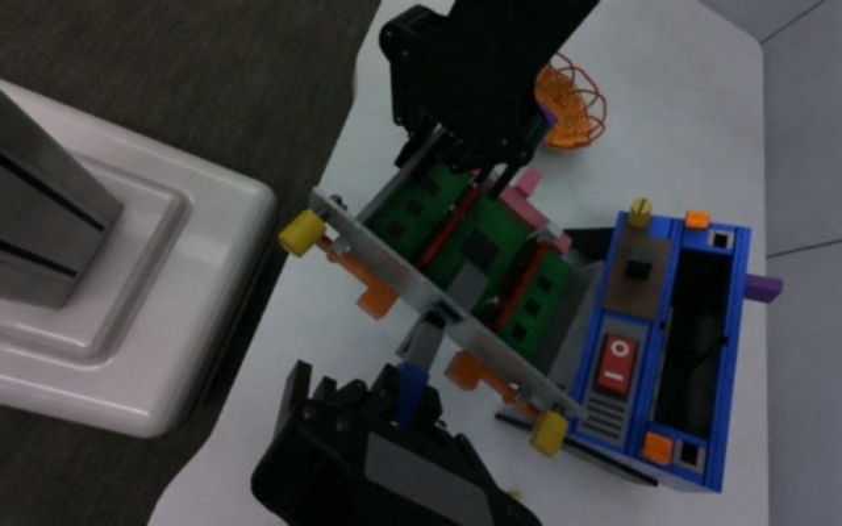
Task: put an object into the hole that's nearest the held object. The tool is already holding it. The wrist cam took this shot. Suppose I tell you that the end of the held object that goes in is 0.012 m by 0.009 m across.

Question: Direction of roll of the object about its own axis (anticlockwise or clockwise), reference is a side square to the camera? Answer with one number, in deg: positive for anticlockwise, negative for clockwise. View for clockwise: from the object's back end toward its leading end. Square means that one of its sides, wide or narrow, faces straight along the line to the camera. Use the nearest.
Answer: -18
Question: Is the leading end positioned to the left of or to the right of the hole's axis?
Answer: Left
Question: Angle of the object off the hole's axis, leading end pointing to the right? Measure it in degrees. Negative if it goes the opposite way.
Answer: -9
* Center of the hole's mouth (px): (447, 312)
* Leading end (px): (432, 327)
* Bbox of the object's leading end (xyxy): [420, 320, 445, 333]
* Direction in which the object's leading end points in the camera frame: [0.41, -0.80, 0.43]
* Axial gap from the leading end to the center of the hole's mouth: 12.2 mm
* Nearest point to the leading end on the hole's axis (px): (435, 330)
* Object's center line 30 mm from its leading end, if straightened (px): (399, 376)
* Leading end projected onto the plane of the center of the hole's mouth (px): (445, 308)
